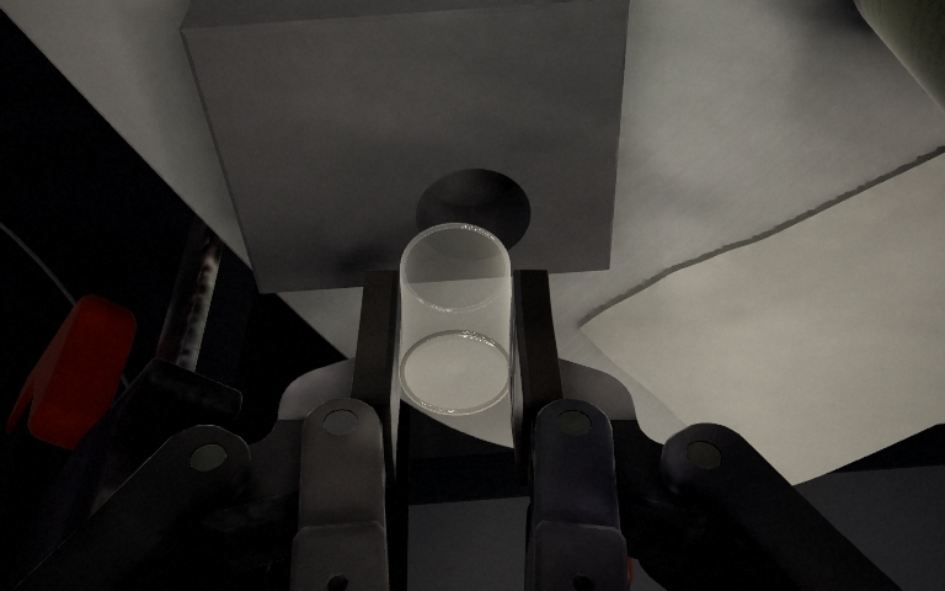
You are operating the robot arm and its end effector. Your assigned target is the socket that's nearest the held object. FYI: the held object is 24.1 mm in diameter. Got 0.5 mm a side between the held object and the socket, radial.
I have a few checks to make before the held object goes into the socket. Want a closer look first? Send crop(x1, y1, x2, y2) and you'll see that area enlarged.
crop(260, 150, 630, 520)
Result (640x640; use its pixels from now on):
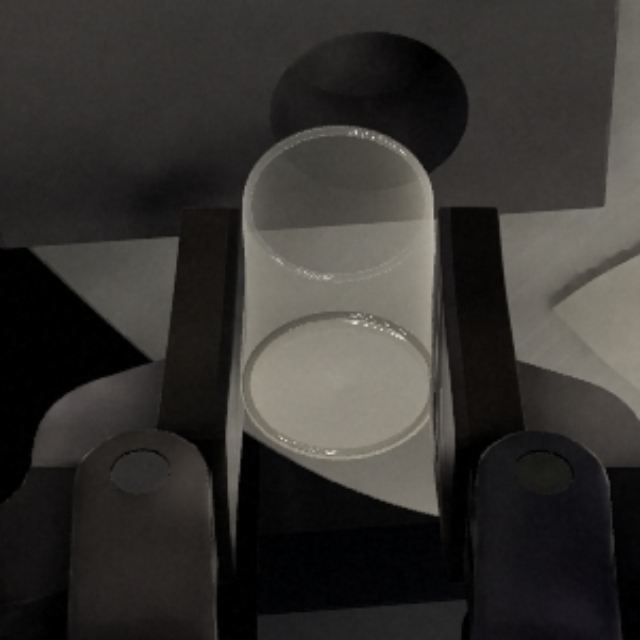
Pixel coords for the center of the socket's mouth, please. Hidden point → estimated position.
(369, 115)
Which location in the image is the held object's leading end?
(338, 204)
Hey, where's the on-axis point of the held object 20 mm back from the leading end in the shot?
(339, 307)
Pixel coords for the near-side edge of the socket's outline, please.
(365, 32)
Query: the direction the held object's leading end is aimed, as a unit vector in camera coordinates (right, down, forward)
[-0.03, -0.62, 0.78]
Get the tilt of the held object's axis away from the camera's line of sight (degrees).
37
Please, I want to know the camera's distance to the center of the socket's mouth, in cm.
18.7 cm
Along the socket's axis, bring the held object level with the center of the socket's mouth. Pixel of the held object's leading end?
(336, 170)
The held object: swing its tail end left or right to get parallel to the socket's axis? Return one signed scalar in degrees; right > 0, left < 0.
1
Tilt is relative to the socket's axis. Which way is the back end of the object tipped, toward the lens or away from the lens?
Toward the lens
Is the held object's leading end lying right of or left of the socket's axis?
Left
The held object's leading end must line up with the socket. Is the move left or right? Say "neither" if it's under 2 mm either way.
Right
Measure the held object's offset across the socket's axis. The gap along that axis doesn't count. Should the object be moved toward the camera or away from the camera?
toward the camera
